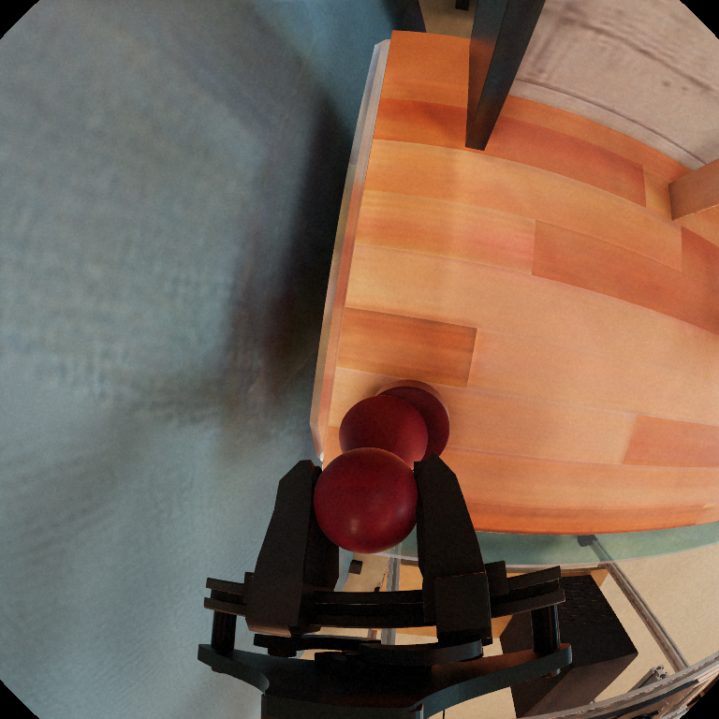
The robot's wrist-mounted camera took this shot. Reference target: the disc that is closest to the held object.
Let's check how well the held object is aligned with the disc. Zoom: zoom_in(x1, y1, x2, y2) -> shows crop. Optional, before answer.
zoom_in(330, 340, 550, 560)
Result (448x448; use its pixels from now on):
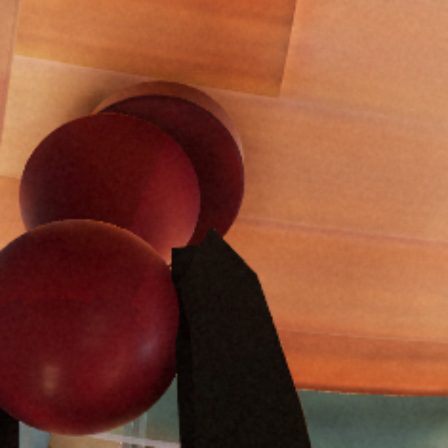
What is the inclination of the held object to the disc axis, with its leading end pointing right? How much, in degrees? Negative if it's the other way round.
1
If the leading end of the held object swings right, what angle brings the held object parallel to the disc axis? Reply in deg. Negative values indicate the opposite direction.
-1
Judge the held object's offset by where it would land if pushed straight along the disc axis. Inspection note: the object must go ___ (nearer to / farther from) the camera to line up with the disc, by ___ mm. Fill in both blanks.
Nearer to, 3.7 mm
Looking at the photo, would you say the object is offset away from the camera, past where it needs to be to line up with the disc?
Yes
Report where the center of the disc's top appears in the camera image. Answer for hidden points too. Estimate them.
(152, 186)
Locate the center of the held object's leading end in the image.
(109, 199)
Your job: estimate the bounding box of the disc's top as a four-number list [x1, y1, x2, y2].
[59, 95, 246, 270]
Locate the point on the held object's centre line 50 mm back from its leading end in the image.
(82, 312)
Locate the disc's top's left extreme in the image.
(59, 177)
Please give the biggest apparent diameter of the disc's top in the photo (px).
186 px
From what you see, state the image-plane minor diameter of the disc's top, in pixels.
174 px
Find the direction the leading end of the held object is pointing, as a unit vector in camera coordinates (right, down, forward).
[0.15, -0.11, 0.98]
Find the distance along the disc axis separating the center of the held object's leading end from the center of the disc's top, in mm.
0.5 mm
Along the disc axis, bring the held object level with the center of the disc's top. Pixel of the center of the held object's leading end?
(109, 198)
